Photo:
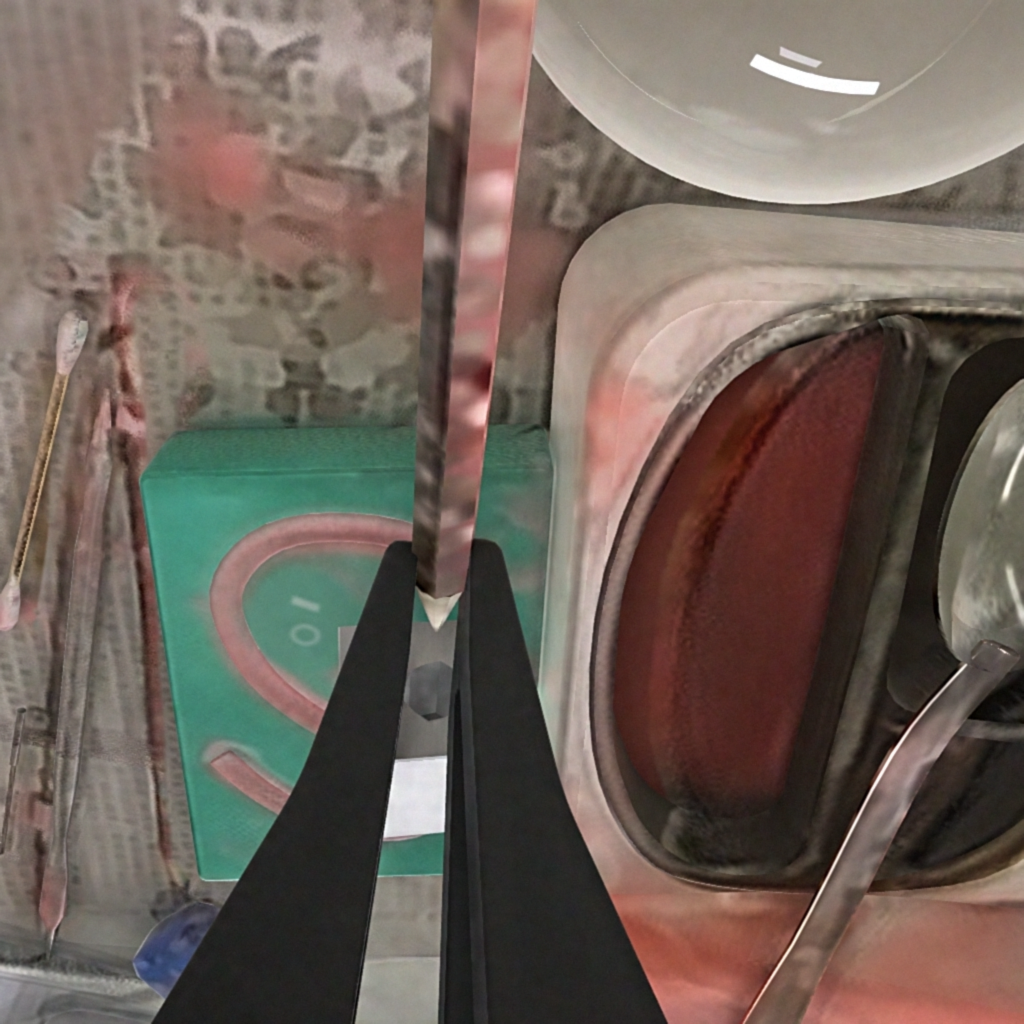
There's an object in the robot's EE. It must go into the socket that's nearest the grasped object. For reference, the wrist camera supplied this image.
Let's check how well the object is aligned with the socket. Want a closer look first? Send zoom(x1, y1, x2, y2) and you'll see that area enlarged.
zoom(250, 490, 570, 810)
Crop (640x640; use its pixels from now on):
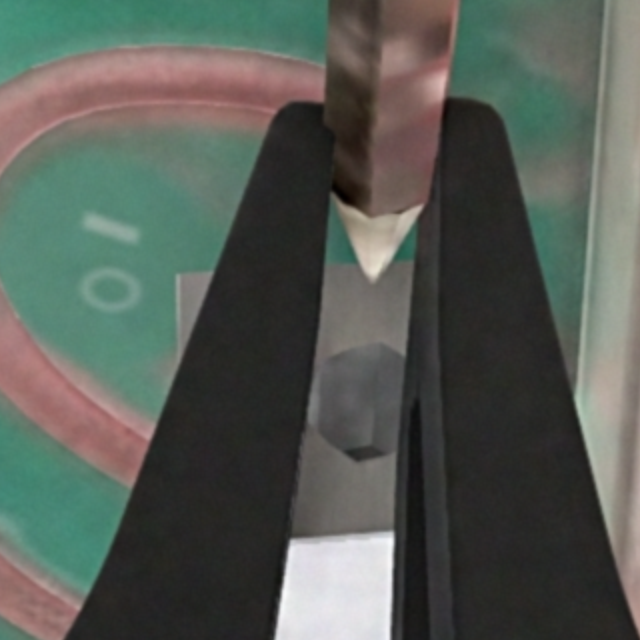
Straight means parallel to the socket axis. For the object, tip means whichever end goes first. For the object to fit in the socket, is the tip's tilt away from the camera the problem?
No
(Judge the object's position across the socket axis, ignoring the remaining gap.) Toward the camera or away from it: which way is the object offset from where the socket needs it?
Away
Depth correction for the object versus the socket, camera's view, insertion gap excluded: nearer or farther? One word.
nearer
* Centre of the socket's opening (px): x=369, y=400
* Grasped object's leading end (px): x=372, y=278
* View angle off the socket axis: 23°
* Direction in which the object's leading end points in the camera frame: [-0.11, 0.65, 0.75]
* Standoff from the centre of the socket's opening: 14.2 mm
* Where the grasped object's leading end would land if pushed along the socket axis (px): x=365, y=367
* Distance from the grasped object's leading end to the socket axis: 2.6 mm
